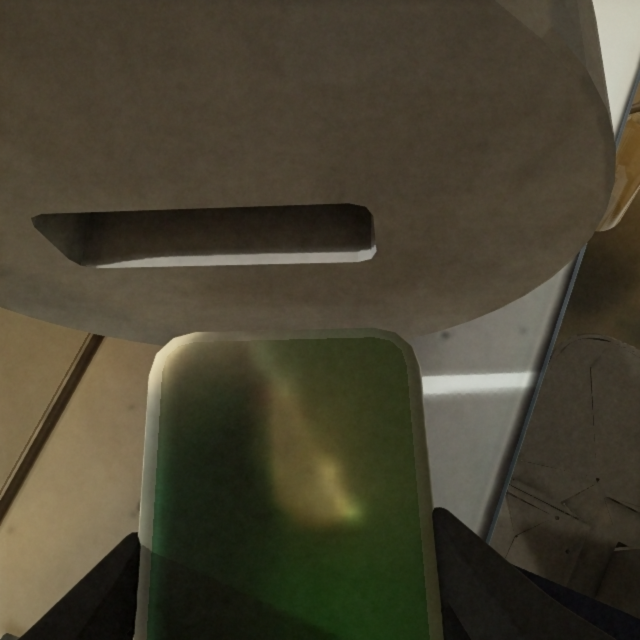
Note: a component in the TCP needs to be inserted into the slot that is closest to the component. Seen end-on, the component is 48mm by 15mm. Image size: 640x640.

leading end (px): (285, 338)
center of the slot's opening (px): (208, 239)
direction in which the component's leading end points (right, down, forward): [-0.03, -0.93, 0.37]
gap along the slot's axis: 0.70 cm
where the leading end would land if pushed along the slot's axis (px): (287, 303)
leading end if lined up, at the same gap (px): (204, 280)

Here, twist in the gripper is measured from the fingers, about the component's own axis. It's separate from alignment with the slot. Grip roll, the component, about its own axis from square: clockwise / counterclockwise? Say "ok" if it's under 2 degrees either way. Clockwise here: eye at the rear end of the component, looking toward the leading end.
ok

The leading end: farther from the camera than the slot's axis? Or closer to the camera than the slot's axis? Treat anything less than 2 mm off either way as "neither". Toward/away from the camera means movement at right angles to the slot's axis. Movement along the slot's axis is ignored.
farther

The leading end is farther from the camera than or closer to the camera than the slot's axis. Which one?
farther

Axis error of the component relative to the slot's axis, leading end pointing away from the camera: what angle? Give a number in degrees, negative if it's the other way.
1

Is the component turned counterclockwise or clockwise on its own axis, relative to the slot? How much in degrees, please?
clockwise, 7 degrees

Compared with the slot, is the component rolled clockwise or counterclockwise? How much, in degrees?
clockwise, 7 degrees

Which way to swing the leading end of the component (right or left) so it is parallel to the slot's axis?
right

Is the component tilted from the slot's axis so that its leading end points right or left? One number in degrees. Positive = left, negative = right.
4
